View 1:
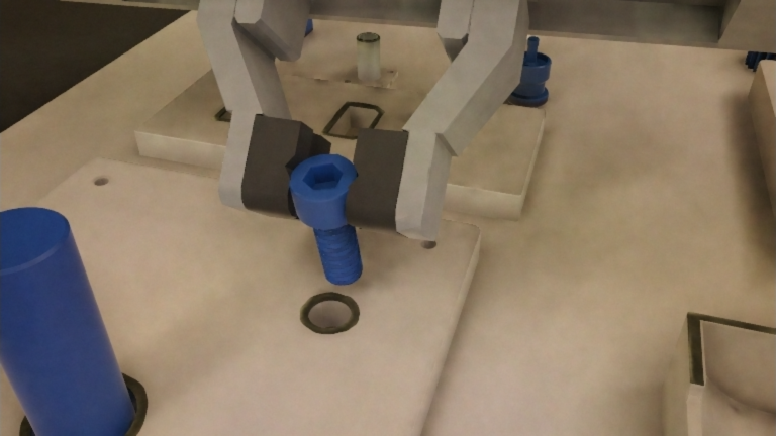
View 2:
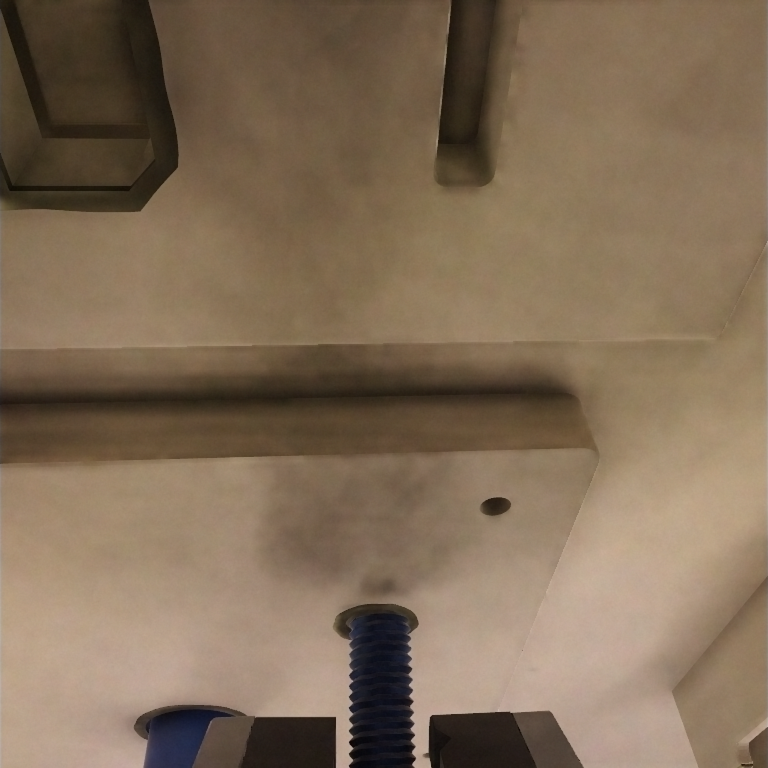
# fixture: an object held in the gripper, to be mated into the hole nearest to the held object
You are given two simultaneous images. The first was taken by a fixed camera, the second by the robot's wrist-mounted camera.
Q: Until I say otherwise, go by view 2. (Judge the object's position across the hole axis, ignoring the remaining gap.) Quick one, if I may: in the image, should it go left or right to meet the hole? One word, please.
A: left
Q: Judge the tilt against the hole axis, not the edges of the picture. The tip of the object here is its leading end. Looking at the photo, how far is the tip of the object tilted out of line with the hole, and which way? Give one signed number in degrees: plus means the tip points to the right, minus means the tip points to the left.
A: 2.2°
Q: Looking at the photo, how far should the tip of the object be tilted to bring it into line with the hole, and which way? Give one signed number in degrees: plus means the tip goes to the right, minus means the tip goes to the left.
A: -2.2°
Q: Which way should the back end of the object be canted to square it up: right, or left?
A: It should be canted right.
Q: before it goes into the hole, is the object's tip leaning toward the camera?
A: yes
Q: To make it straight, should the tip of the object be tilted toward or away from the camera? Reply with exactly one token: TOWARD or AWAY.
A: AWAY
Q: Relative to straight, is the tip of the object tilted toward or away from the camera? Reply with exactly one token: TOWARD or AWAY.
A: TOWARD
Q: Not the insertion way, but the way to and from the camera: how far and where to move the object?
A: 8.7 mm farther from the camera
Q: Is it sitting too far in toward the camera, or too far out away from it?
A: Too far in toward the camera
